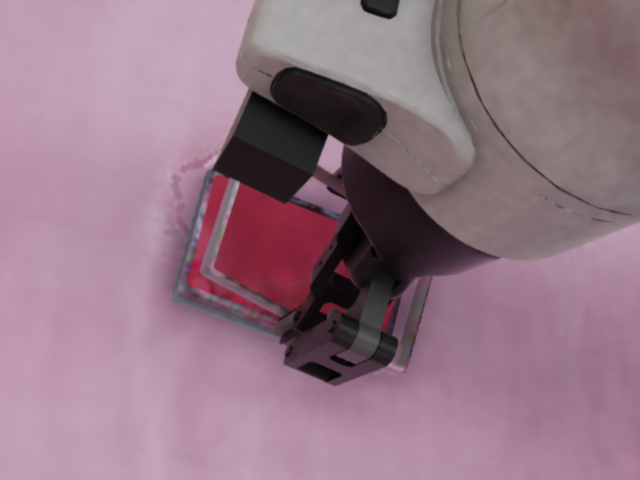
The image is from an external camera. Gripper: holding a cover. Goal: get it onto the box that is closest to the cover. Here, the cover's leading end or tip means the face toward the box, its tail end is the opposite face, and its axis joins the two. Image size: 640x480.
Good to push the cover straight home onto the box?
Not yet. Swing the cover's tail end 15 degrees to the left and 5 degrees toward the top of the picture, pivoting on its leading end. Twist it 3 degrees anticlockwise, as seen from its tail end. Move the cover 6 mm to the left and 2 mm toward the top of the picture. Then guide it straight on.
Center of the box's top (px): (299, 264)
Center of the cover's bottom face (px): (322, 257)
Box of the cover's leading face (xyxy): [186, 130, 430, 377]
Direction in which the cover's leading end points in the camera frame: [-0.53, 0.19, 0.83]
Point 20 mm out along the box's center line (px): (309, 253)
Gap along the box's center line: 22 mm
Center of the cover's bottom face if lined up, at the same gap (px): (310, 252)
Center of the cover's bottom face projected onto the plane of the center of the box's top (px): (310, 268)
